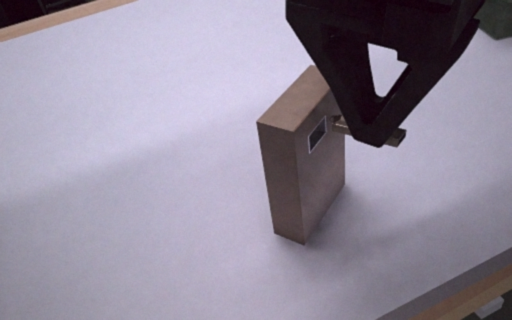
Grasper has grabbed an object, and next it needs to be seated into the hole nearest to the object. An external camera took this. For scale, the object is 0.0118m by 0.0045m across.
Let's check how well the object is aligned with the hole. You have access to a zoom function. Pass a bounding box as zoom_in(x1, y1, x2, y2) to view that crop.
zoom_in(280, 50, 420, 190)
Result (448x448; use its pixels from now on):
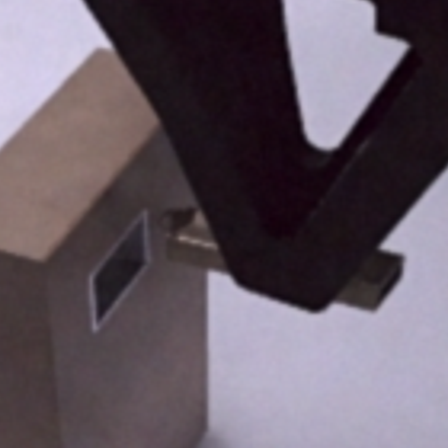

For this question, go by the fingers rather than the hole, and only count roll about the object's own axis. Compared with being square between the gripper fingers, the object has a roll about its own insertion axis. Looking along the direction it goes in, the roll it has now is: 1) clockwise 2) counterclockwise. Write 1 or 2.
1

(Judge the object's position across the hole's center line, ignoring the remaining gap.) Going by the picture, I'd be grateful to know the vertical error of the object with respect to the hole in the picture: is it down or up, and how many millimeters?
Up, 8.2 mm

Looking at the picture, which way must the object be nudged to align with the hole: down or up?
Down

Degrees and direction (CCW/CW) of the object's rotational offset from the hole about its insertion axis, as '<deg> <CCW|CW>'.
10.3 CW

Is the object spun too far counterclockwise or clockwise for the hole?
Clockwise

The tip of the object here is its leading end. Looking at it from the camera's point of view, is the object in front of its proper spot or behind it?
behind

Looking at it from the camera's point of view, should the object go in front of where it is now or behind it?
front

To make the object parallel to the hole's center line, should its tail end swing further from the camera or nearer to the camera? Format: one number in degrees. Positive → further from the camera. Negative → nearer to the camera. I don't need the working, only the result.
0.8

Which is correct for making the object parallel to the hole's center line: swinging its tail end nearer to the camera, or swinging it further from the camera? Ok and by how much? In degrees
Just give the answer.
further, 0.8 deg

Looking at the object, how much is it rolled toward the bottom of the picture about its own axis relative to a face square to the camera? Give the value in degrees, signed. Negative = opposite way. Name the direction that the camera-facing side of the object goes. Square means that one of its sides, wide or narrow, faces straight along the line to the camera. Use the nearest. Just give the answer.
29.5

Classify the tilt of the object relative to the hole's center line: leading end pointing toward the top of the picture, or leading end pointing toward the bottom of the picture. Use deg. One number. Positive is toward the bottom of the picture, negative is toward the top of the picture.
0.2

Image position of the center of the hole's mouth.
[120, 270]

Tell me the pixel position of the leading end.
[160, 226]

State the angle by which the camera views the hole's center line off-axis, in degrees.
67.7 deg

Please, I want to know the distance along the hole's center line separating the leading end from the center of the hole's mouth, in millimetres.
3.0 mm

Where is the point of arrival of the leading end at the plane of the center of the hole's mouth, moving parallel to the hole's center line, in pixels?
[143, 222]

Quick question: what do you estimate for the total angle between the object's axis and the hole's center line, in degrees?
0.8 deg
